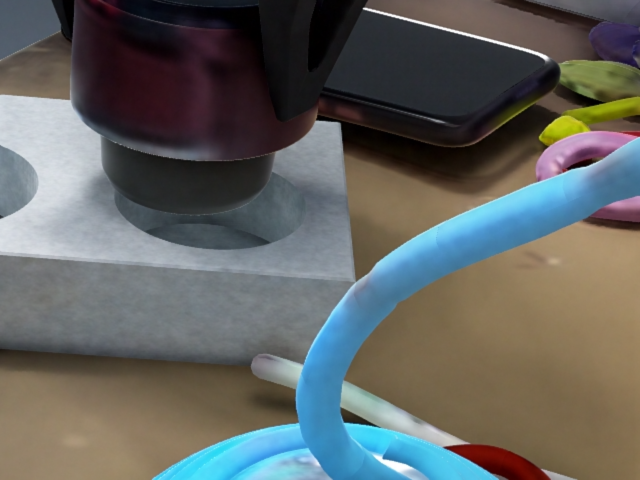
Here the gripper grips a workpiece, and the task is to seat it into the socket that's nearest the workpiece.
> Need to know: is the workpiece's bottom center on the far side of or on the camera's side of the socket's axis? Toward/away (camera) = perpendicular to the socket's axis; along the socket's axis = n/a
far side

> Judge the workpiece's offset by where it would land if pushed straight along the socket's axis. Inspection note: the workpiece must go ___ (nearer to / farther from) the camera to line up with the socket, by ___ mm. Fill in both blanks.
Nearer to, 6.9 mm

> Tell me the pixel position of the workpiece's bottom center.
(185, 177)

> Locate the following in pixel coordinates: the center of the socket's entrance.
(210, 200)

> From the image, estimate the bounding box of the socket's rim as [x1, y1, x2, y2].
[114, 156, 306, 249]

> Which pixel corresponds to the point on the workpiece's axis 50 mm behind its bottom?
(197, 15)

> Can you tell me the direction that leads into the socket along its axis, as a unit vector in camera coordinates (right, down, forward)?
[-0.11, 0.87, 0.48]

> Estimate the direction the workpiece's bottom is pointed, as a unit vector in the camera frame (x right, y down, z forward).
[-0.10, 0.86, 0.50]

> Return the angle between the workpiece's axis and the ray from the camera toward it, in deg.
61.7°

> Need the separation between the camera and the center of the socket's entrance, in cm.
54.3 cm

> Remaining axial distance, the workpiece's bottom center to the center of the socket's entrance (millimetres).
3.1 mm

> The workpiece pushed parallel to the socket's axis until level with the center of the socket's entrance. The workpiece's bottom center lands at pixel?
(185, 187)

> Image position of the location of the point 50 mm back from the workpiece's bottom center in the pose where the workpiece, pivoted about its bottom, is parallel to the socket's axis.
(199, 14)
